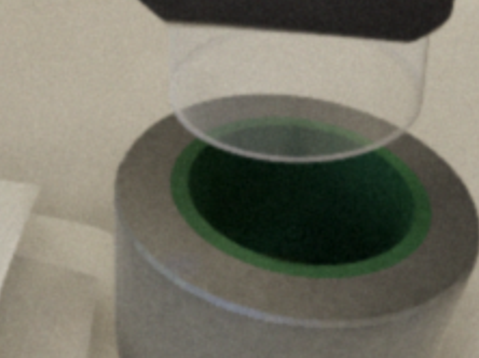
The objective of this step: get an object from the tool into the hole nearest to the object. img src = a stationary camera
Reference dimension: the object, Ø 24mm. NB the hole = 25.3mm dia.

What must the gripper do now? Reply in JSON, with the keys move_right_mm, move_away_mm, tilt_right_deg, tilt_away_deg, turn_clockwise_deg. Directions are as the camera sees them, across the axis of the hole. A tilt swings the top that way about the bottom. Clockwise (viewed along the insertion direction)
{"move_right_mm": 2.8, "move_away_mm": 4.0, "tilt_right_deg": 7, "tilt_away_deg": 4, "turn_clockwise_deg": 0}
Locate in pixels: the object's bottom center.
(296, 86)
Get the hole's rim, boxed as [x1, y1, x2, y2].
[188, 125, 415, 265]
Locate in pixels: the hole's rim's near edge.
(290, 262)
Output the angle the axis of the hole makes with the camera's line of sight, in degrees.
54.3°
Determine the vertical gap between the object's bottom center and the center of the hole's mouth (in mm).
14.4 mm
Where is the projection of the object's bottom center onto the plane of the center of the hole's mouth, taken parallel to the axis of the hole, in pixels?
(273, 204)
